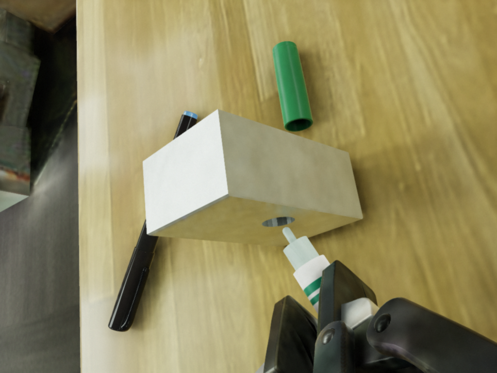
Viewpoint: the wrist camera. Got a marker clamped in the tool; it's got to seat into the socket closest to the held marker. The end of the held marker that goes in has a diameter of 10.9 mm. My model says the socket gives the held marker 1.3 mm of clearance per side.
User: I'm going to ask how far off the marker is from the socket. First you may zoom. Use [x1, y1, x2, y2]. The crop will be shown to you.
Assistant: [240, 200, 340, 300]
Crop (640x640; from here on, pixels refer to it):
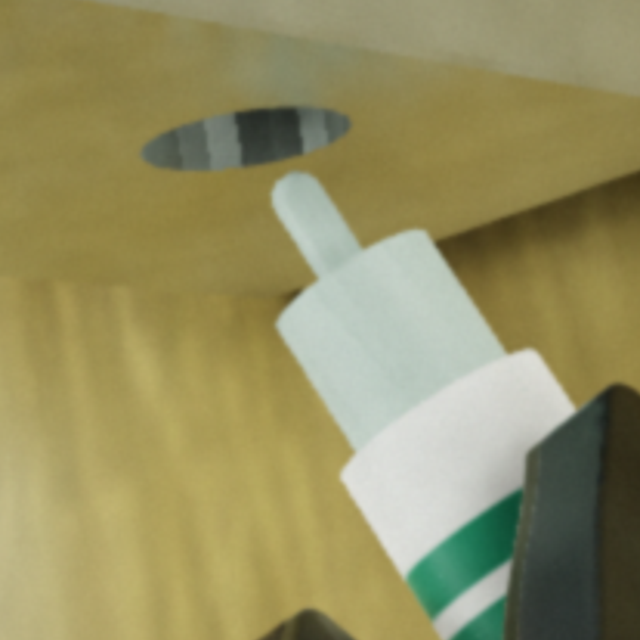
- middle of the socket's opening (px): (245, 139)
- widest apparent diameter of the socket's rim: 211 px
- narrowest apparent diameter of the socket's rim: 56 px
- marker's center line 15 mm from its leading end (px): (414, 377)
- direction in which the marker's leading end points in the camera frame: [-0.50, -0.78, 0.36]
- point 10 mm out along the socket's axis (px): (270, 294)
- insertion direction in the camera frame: [-0.13, -0.93, 0.34]
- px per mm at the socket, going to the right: 15.8
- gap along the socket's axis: 2.8 mm
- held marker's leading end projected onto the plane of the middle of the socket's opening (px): (276, 133)
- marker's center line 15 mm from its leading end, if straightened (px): (321, 412)
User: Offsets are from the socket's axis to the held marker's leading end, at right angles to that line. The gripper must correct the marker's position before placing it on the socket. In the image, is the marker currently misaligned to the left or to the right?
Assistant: To the right
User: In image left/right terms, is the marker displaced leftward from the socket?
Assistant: No
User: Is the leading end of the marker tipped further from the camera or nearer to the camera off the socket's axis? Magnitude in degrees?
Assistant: 2 degrees further
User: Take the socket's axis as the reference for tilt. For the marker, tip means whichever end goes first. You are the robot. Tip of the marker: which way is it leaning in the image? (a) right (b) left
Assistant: b
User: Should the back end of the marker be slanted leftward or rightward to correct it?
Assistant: It should be slanted leftward.
